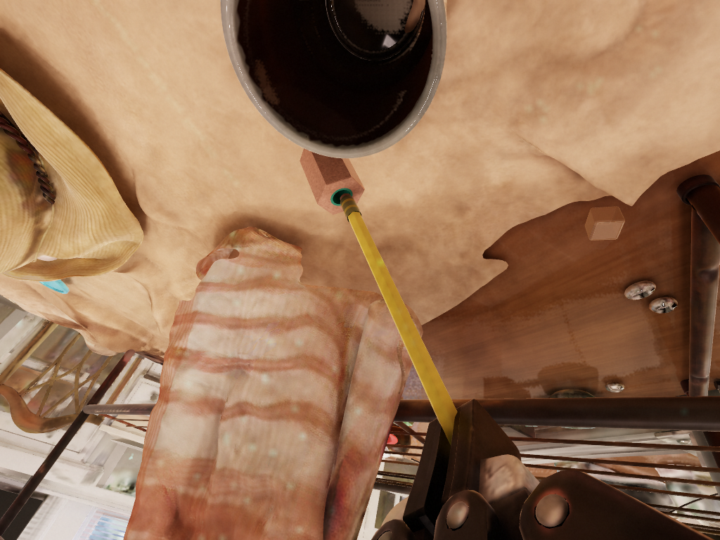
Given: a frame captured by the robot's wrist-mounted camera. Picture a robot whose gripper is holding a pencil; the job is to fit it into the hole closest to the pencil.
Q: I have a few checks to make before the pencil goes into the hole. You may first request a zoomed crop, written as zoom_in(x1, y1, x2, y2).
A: zoom_in(280, 160, 380, 260)
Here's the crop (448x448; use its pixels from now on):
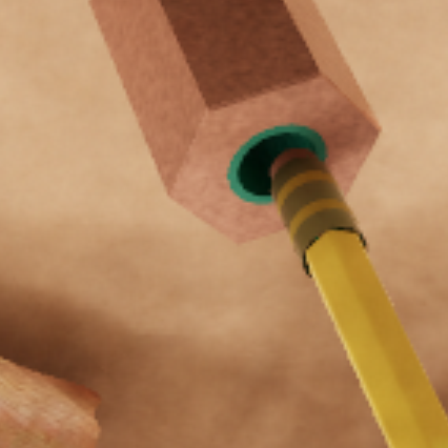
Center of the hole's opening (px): [277, 165]
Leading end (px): [292, 165]
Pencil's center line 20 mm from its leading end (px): [340, 267]
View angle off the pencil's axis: 39 degrees
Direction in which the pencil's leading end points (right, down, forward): [-0.30, -0.72, 0.63]
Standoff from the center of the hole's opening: 1.2 mm
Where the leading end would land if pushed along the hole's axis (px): [289, 158]
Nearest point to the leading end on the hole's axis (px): [280, 172]
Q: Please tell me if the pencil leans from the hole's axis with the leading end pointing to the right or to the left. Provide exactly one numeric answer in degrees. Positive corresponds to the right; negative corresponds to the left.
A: 0
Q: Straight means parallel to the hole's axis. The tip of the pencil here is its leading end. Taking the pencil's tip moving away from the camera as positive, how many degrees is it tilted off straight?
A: 9°
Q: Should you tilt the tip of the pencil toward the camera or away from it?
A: toward
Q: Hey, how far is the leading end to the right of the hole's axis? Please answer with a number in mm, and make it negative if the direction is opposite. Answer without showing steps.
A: 1.7
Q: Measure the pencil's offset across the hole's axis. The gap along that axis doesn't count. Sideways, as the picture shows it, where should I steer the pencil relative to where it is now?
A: Further left
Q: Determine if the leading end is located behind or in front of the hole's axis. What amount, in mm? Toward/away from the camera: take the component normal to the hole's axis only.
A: In front, 0.1 mm
